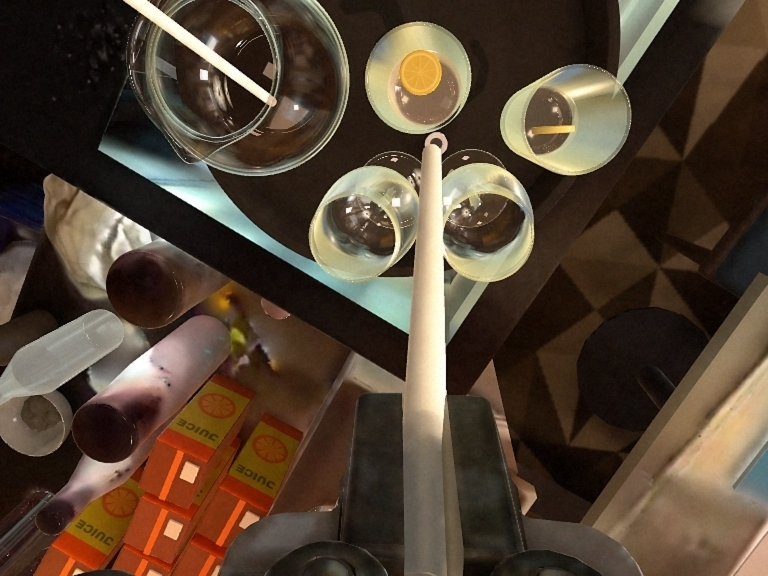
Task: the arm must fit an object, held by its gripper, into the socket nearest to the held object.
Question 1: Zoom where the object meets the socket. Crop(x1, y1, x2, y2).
crop(390, 100, 490, 200)
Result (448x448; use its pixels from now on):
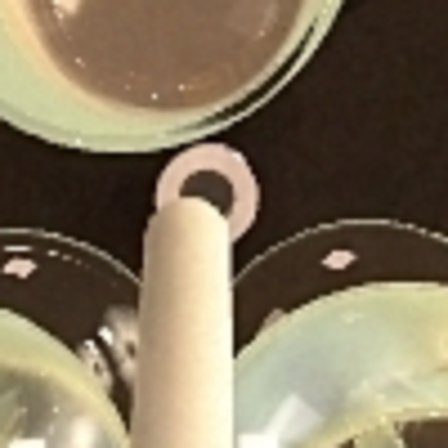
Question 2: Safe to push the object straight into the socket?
Not yet. Tilt the object's back end 14.0° toward the top of the picture, pivoting on its leading end. Move the object 1.5 mm toward the bottom of the picture. Then push it straight in.
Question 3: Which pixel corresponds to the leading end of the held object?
(187, 238)
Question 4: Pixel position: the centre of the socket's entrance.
(206, 198)
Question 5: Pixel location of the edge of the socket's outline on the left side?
(177, 198)
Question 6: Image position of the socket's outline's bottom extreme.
(205, 227)
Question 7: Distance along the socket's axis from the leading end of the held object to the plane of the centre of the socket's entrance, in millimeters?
Hard to tell when looking along the axis: probably 194 to 242 mm. A side view would help.
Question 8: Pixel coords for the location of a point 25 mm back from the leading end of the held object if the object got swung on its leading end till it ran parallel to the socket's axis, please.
(183, 251)
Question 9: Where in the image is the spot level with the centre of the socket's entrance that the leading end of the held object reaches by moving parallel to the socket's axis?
(203, 188)
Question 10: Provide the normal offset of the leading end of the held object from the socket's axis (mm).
1.6 mm
